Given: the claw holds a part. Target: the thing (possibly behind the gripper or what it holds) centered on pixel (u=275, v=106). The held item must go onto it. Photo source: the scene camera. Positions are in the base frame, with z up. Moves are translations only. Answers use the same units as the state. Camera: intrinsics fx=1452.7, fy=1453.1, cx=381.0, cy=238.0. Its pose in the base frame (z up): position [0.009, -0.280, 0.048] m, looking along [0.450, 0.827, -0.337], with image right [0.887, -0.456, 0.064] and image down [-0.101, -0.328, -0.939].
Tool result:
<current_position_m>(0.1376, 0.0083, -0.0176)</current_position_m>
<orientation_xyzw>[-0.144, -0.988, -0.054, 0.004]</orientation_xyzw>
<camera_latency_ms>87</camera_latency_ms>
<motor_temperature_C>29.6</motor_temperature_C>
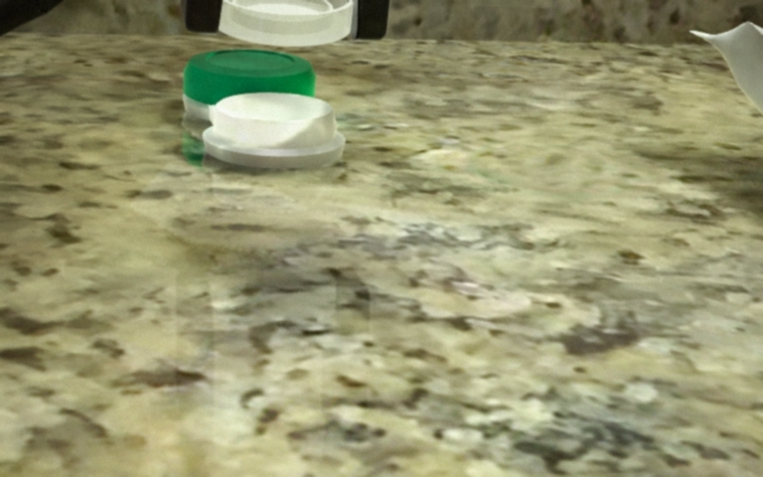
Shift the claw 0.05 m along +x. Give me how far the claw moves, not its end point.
(0.0500, 0.0000, 0.0000)
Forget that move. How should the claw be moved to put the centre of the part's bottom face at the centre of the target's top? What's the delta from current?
(0.0000, 0.0017, -0.0193)
